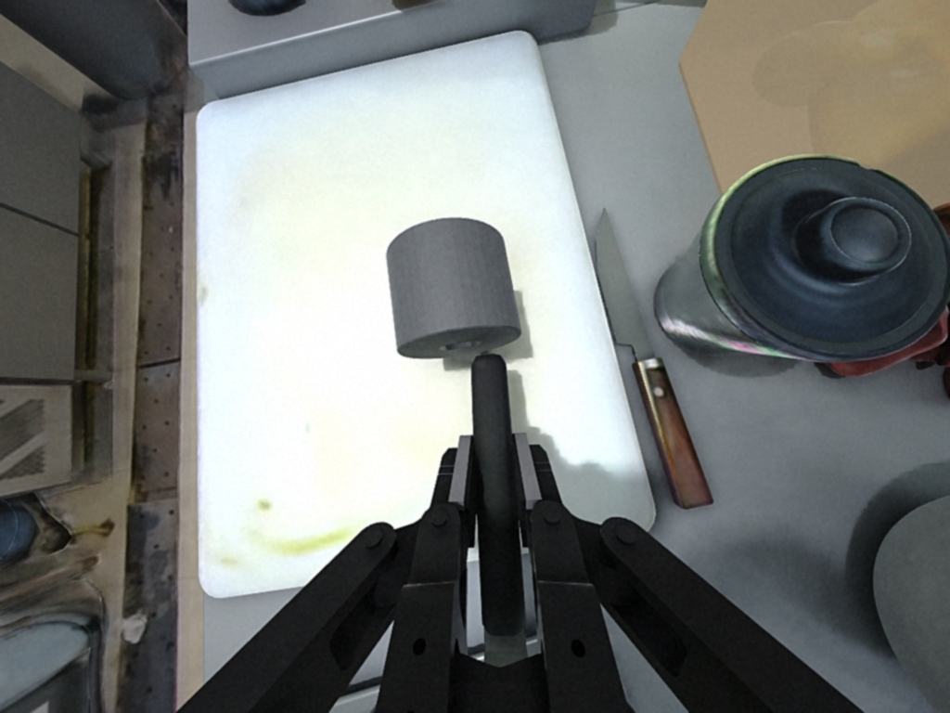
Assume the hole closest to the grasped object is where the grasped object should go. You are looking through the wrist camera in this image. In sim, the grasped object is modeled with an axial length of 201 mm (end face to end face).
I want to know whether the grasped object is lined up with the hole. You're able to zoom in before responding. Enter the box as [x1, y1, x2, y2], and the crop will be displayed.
[400, 320, 580, 500]
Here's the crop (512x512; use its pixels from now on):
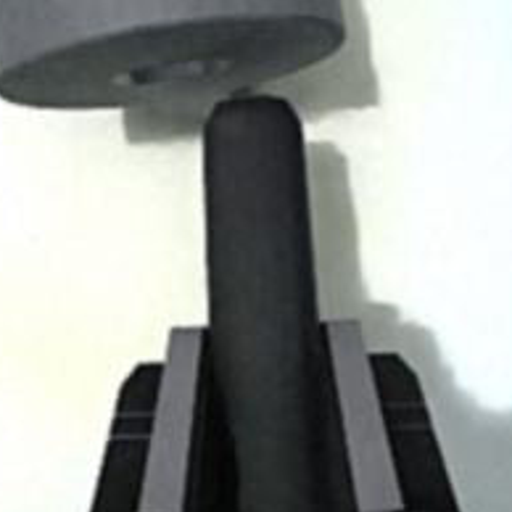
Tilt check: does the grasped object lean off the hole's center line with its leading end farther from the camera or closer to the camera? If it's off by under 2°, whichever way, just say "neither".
Farther
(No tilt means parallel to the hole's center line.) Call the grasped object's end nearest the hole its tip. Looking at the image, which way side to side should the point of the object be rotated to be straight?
Left
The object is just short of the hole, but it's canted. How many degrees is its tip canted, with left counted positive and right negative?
-6.4°
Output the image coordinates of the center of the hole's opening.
(173, 72)
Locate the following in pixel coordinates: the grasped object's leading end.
(250, 102)
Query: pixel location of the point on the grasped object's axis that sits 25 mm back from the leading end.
(259, 244)
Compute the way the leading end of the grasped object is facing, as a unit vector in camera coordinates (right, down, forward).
[-0.04, -0.91, 0.40]
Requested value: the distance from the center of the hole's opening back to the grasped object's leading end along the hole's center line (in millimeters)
7.4
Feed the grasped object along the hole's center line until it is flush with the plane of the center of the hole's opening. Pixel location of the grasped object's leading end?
(243, 61)
